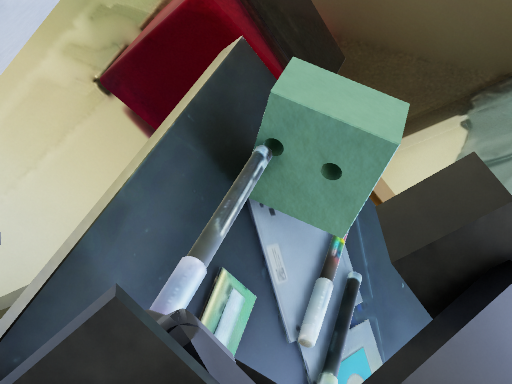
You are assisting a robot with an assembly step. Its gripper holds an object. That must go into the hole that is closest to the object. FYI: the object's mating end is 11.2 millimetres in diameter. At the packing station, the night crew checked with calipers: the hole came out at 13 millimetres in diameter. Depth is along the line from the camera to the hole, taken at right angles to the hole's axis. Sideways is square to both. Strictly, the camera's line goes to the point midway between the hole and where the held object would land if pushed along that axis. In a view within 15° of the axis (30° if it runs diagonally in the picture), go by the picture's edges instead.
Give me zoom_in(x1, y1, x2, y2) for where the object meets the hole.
zoom_in(220, 120, 320, 220)
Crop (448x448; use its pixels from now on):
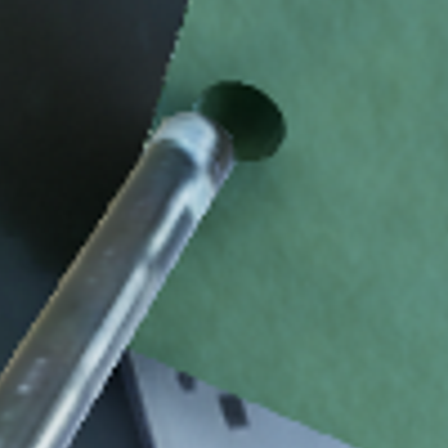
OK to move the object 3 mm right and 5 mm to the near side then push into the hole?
No. Tilt the object's rear end 3° to the far side, pivoting on its leading end. Then make that move, and guide it straight in.
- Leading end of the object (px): (197, 144)
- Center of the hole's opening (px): (239, 121)
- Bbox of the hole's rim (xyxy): [194, 81, 285, 161]
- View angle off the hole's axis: 41°
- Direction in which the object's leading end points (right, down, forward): [0.34, -0.60, 0.73]
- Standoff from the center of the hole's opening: 3 mm
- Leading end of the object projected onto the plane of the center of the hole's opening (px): (204, 131)
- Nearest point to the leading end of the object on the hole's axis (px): (232, 135)
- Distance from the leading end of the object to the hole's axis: 6 mm
